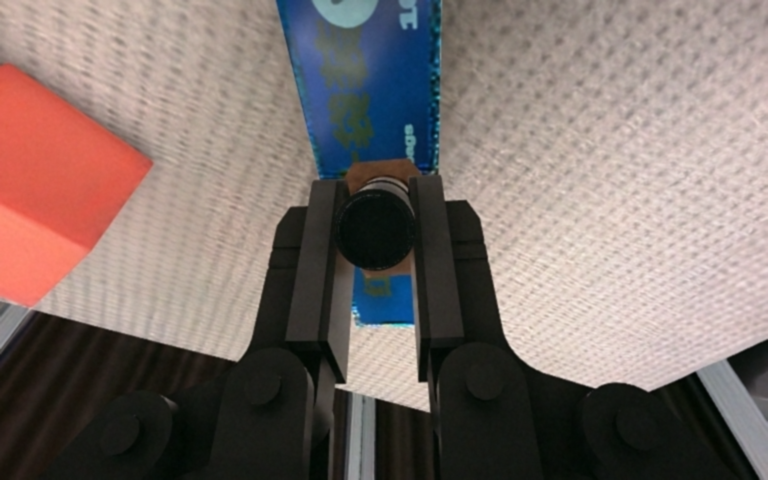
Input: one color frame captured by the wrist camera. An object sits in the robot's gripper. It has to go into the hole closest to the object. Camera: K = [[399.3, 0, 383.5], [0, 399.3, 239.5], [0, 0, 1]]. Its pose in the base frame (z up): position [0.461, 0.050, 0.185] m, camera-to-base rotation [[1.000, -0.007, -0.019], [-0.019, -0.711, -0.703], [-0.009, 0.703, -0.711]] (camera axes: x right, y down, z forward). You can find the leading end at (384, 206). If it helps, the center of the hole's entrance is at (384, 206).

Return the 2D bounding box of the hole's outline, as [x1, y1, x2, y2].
[350, 174, 418, 239]
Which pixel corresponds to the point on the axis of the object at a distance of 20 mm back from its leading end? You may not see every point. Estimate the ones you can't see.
(381, 214)
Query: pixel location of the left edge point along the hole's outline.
(350, 210)
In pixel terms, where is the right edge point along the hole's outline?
(418, 202)
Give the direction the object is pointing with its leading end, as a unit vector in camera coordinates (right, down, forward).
[0.04, -0.17, 0.98]
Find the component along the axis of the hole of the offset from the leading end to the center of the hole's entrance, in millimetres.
5.0
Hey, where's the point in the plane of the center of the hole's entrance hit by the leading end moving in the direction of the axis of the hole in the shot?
(385, 212)
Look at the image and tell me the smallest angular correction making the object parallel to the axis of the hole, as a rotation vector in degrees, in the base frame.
[-26, 0, 0]
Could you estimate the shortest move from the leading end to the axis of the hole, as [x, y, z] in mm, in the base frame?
[-0.3, 1.0, -1.8]
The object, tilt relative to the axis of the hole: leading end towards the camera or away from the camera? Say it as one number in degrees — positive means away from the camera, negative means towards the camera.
+26
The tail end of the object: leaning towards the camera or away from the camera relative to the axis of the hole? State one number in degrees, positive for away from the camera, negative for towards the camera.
-26
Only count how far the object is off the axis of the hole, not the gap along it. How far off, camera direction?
2.1 mm too close to the camera.
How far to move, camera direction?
2.1 mm away from the camera.
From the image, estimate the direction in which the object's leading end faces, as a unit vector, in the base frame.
[0.02, -0.57, -0.82]
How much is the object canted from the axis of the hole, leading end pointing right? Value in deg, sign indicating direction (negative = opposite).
+3
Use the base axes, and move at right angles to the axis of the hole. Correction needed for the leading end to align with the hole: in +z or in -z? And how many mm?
1.8 mm -z
